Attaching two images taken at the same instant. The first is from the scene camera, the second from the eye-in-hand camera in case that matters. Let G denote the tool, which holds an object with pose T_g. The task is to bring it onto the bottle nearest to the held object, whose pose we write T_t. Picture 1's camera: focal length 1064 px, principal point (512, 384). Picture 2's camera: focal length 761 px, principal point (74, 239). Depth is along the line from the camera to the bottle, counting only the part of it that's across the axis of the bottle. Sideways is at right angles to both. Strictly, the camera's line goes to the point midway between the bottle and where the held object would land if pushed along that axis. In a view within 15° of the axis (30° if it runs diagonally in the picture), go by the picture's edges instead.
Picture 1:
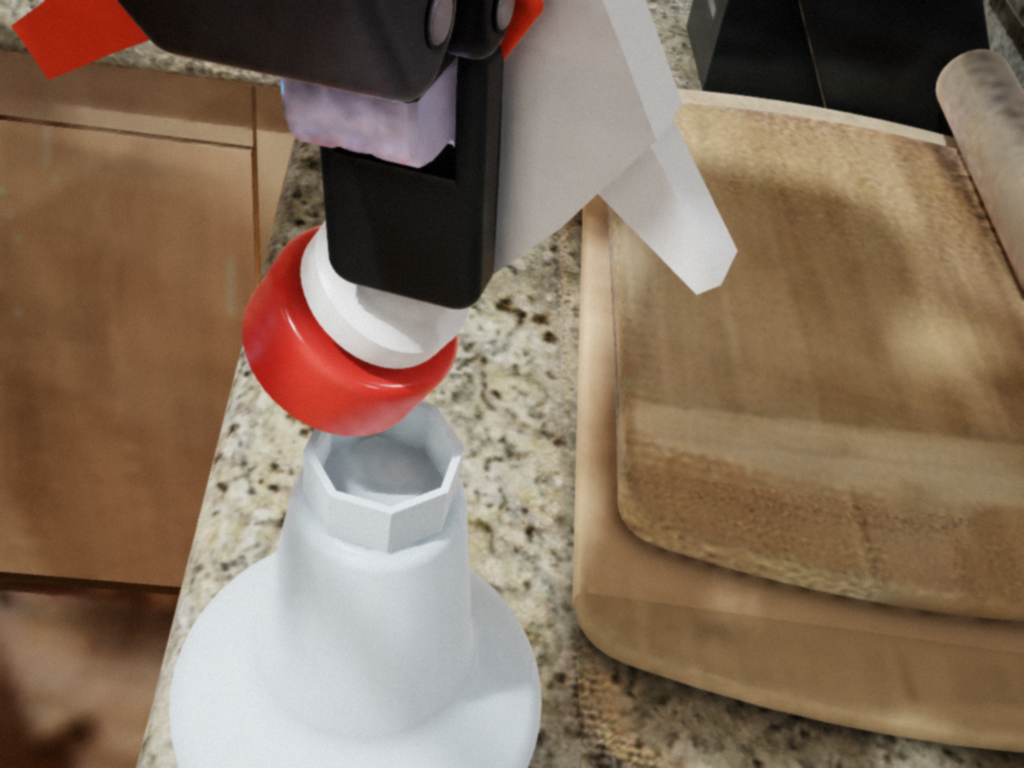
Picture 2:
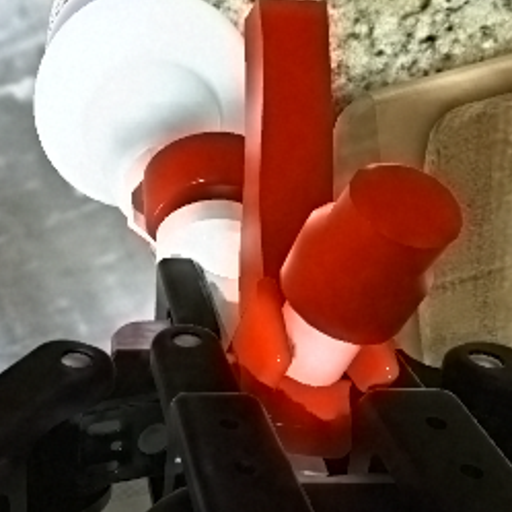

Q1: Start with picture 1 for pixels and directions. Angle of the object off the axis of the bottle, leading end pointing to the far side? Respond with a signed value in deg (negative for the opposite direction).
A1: 11
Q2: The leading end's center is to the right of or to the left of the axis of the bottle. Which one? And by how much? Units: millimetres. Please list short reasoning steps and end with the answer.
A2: Leading end at (336, 348), bottle at (385, 448)
Gap along the axis ≈ 12.6 mm
Pushed straight on, it lands at (333, 398)
Its miss has a component of 55.1 px left
Scale that way ≈ 5.76 px/mm
Offset = 55.1 / 5.76 = 9.6 mm
=> 9.6 mm left
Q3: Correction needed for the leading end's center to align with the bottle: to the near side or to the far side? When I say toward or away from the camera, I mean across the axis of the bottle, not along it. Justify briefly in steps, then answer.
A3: Picture 1: leading end at (336, 348), bottle at (385, 448)
Picture 2: leading end at (208, 178), bottle at (173, 204)
Let g be the gap along the axis, d the offset away from picture 1's camera, and s the offset to the right in picture 1
s ≈ -9.6 mm
In picture 1 it looks 16.0 mm out along the axis: 0.64 g + 0.77 d + 0.03 s = 16.0
In picture 2 it looks 10.0 mm across the axis (right is positive): 1.0 d + 0.08 s = 10.0
Solving: g = 12.5 mm, d = 10.8 mm
=> Near side
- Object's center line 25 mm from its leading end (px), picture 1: (403, 269)
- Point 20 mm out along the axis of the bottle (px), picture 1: (393, 368)
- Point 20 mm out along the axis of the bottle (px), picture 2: (183, 237)
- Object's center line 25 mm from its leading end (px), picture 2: (218, 259)
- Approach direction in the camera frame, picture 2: [0.00, -0.46, 0.89]
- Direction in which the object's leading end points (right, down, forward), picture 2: [0.02, -0.79, 0.61]
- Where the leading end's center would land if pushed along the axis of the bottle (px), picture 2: (200, 160)
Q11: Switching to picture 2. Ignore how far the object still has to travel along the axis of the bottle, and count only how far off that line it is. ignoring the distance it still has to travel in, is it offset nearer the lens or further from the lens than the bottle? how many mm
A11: nearer the lens, 9.8 mm
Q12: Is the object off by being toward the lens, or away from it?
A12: Toward the lens, 9.8 mm.
